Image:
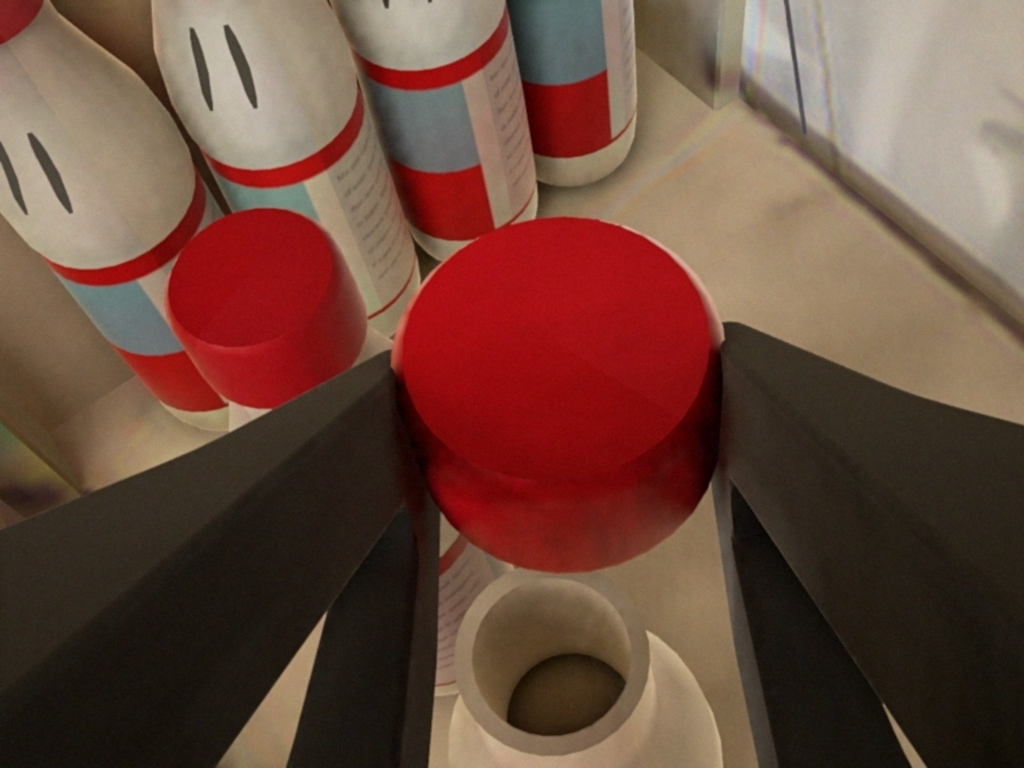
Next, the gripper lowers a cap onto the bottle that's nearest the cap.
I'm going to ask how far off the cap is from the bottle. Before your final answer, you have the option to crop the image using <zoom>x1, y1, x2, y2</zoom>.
<zoom>210, 148, 830, 768</zoom>
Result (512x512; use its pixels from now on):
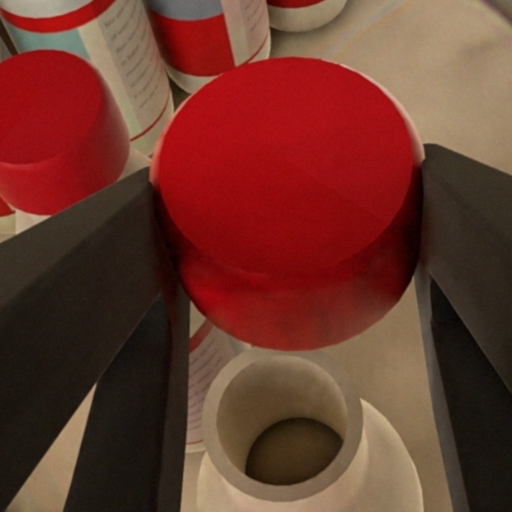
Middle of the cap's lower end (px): (295, 233)
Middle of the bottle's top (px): (281, 418)
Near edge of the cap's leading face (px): (325, 349)
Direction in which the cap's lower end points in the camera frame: [0.11, 0.49, 0.87]
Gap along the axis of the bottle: 36.5 mm
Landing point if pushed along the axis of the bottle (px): (316, 354)

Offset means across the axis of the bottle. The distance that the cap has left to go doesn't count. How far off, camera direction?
7.3 mm too far from the camera.

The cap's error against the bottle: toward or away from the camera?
Away

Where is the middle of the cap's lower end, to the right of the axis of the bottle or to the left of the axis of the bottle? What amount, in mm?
6.4 mm right

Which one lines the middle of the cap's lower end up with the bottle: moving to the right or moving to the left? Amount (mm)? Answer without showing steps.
6.4 mm left
